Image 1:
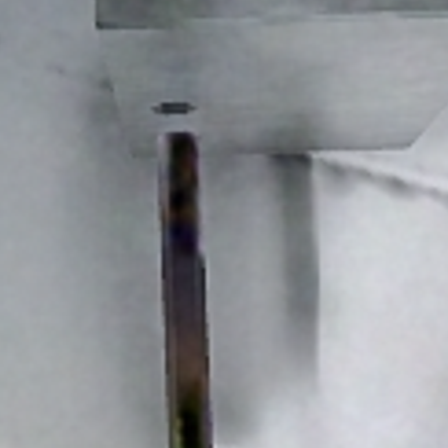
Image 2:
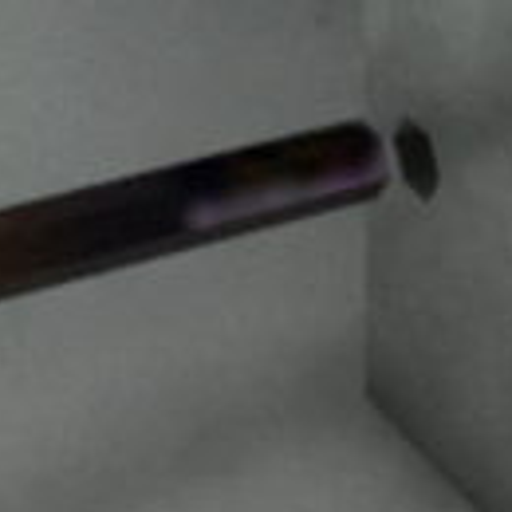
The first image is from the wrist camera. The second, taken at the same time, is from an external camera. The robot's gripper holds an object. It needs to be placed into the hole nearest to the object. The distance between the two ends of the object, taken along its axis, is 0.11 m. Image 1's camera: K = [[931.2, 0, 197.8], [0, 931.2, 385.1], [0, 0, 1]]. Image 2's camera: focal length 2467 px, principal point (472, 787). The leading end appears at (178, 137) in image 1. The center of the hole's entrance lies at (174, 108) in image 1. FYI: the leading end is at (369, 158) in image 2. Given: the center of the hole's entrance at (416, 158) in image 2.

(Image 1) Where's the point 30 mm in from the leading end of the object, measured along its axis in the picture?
(187, 375)
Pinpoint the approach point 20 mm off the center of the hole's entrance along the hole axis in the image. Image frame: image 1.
(179, 265)
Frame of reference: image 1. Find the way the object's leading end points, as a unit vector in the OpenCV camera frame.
[-0.04, -1.00, 0.07]
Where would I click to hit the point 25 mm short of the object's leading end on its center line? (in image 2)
(38, 244)
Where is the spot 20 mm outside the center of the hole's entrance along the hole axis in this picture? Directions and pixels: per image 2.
(162, 244)
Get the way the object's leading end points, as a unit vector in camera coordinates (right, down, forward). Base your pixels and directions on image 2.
[0.83, -0.34, 0.44]
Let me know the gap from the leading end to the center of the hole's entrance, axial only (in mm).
4 mm
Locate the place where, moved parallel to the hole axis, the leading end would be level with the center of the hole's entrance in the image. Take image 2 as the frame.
(419, 141)
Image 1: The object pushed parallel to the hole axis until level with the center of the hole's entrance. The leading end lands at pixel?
(176, 104)
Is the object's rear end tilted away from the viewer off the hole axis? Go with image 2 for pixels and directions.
no
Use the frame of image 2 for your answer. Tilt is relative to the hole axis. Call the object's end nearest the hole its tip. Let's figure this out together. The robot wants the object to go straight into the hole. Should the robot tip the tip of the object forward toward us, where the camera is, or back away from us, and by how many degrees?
Forward toward us, 3 degrees.
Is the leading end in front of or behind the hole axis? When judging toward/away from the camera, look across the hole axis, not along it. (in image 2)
in front
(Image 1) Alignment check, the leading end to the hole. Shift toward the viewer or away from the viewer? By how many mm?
away, 2 mm
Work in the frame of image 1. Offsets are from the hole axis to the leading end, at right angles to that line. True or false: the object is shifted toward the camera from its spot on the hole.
True
